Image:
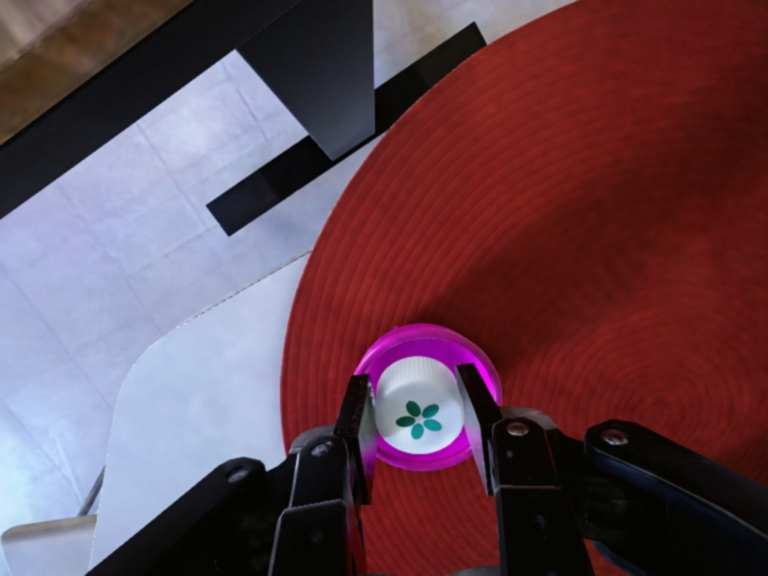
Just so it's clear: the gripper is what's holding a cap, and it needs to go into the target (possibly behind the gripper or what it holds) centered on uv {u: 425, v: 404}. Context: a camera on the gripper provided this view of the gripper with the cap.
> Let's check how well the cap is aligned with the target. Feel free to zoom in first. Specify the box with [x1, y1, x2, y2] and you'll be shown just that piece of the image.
[240, 260, 540, 560]
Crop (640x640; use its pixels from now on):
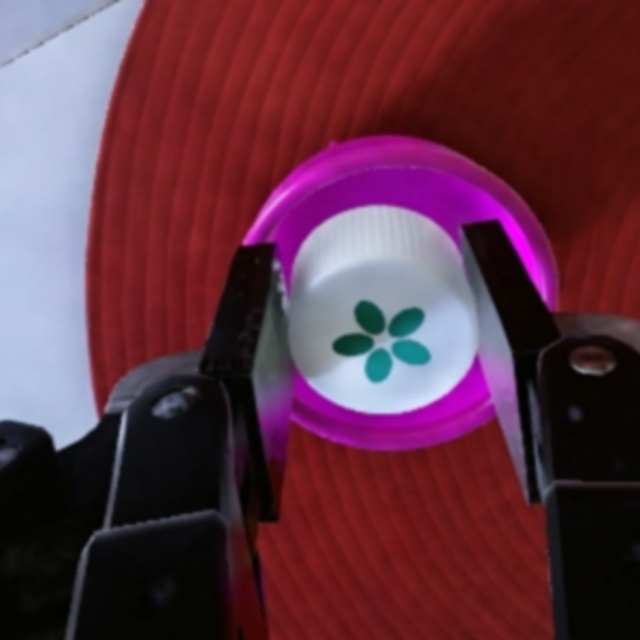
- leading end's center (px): (377,279)
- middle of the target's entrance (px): (396,308)
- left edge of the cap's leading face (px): (293,295)
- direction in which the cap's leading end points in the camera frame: [0.03, -0.33, 0.94]
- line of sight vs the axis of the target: 30 degrees
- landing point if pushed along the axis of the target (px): (374,266)

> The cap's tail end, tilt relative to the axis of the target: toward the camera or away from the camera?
away

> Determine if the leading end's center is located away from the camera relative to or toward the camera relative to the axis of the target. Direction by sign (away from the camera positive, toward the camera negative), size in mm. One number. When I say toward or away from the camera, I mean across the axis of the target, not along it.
-9.0

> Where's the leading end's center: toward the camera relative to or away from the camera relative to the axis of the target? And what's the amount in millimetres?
9.0 mm toward

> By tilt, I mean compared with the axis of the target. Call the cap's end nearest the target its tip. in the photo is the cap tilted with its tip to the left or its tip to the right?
right

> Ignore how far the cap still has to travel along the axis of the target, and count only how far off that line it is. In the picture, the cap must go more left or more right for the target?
More right
